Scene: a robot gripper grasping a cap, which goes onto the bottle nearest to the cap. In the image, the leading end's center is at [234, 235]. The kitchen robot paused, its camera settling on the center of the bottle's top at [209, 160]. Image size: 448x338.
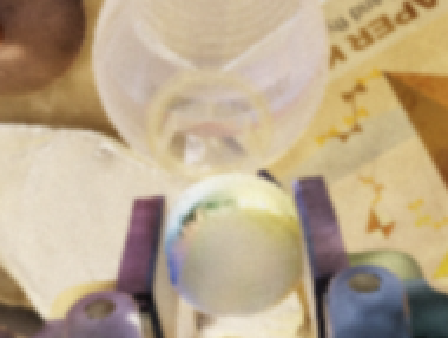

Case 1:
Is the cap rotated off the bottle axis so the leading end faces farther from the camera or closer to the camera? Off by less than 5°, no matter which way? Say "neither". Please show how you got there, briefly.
Leading end at [234, 235]
10 mm back along its center line: [235, 262]
If it were straight, that would be at [234, 270]
The difference has a component of 7.0 px closer to the camera
At about 3.57 px/mm, that's 7.0 / 3.57 = 2.0 mm
Its back end leans asin(2.0 / 10) = 12° that way, so its leading end points farther from the camera
Final answer: farther
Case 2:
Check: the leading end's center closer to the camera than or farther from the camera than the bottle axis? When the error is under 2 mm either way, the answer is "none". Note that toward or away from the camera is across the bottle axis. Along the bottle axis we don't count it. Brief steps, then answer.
Leading end at [234, 235], bottle at [209, 160]
Gap along the axis ≈ 17.1 mm
Pushed straight on, it lands at [233, 183]
Its miss has a component of 23.3 px farther from the camera
Scale that way ≈ 3.54 px/mm
Offset = 23.3 / 3.54 = 6.6 mm
Final answer: farther
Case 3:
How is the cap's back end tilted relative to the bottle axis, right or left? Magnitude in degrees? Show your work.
Leading end at [234, 235]
10 mm back along its center line: [235, 262]
If it were straight, that would be at [234, 270]
The difference has a component of 0.5 px right
At about 5.08 px/mm, that's 0.5 / 5.08 = 0.1 mm
Its back end leans asin(0.1 / 10) = 1° that way, so its leading end points left
Final answer: 1° right
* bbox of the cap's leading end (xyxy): [163, 172, 303, 292]
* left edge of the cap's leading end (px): [163, 235]
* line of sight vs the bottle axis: 37°
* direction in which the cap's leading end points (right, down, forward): [0.00, -0.45, 0.89]
